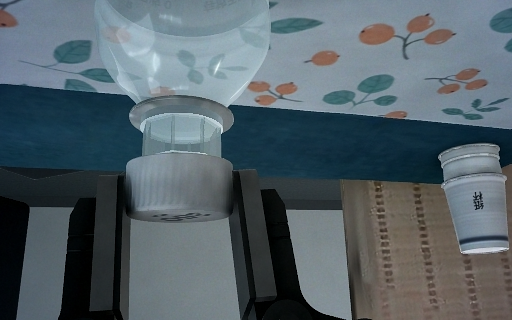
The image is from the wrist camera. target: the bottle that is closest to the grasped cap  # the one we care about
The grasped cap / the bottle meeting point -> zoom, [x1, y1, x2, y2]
[100, 90, 290, 280]
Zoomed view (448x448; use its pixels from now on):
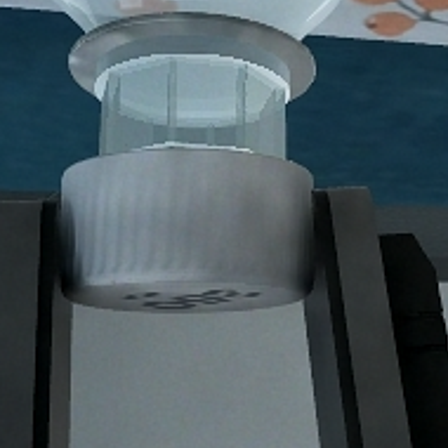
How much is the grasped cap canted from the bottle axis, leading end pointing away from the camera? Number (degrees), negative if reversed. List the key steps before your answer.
Leading end at [189, 178]
10 mm back along its center line: [188, 261]
If it were straight, that would be at [187, 259]
The difference has a component of 1.8 px farther from the camera
At about 2.13 px/mm, that's 1.8 / 2.13 = 0.8 mm
Its rear end leans asin(0.8 / 10) = 5° that way, so its leading end points closer to the camera
=> -5
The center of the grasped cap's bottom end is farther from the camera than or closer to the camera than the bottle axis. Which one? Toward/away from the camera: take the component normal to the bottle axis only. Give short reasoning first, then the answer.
Leading end at [189, 178], bottle at [191, 174]
Gap along the axis ≈ 4.0 mm
Pushed straight on, it lands at [190, 147]
Its miss has a component of 26.6 px closer to the camera
Scale that way ≈ 2.63 px/mm
Offset = 26.6 / 2.63 = 10.1 mm
=> closer
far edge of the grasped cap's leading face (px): [188, 204]
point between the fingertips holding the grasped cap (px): [189, 276]
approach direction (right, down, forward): [-0.03, -0.94, 0.33]
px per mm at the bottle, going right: 7.8
